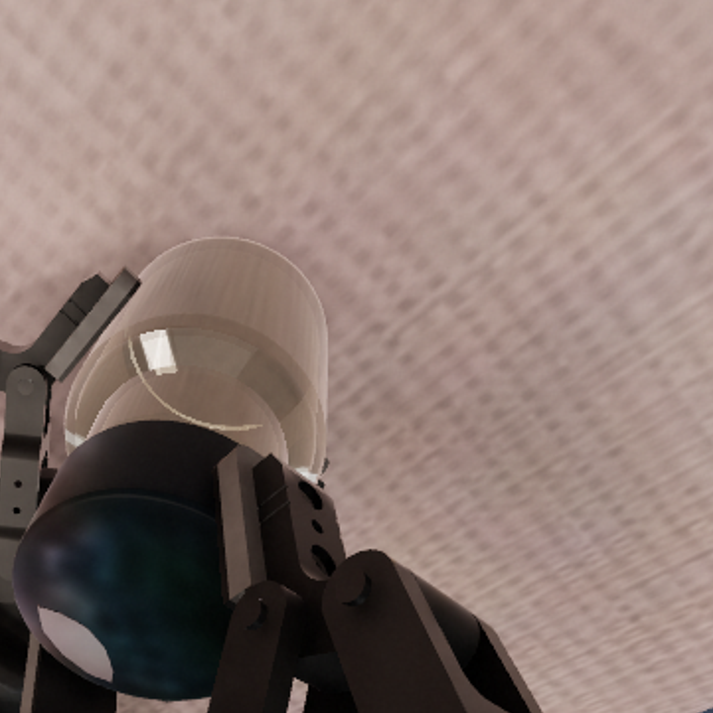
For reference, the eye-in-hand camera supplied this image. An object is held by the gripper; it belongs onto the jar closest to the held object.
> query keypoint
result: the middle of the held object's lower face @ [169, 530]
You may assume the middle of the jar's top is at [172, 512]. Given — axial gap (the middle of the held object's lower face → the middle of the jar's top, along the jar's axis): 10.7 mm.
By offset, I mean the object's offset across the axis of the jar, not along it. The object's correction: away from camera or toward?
Away from the camera.
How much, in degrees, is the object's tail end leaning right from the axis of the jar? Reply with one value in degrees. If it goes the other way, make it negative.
0
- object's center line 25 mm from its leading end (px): [148, 600]
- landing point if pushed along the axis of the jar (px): [176, 505]
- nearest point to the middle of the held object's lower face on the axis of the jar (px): [164, 537]
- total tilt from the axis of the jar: 1°
